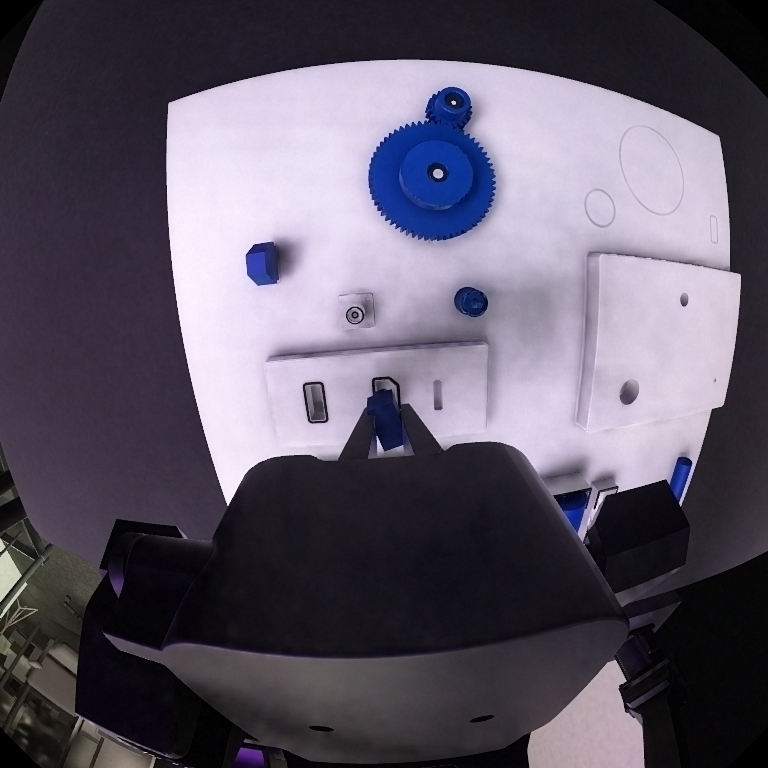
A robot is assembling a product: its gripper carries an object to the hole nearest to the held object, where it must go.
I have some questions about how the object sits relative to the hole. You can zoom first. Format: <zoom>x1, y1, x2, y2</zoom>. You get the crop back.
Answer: <zoom>320, 360, 420, 460</zoom>
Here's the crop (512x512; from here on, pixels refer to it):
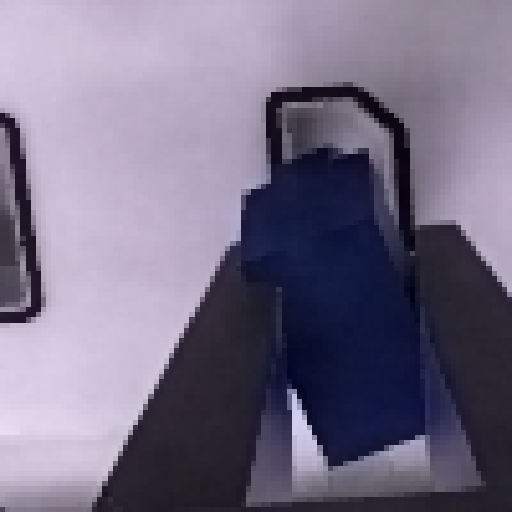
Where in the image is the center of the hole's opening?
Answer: (341, 192)
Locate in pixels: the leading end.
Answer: (341, 226)
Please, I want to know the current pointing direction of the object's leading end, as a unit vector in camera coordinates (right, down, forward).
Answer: [-0.02, -0.34, 0.94]
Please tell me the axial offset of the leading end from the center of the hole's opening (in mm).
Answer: 6.8 mm
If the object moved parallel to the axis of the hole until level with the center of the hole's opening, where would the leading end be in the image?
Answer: (338, 201)
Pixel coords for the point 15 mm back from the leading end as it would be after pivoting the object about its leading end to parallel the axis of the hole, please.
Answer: (347, 288)
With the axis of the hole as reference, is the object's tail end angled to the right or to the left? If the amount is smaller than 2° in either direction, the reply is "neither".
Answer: neither
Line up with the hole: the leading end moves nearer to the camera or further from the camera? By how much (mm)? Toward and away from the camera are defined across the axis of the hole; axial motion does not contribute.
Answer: nearer, 0.9 mm
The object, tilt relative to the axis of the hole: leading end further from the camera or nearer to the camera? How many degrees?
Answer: nearer, 1°
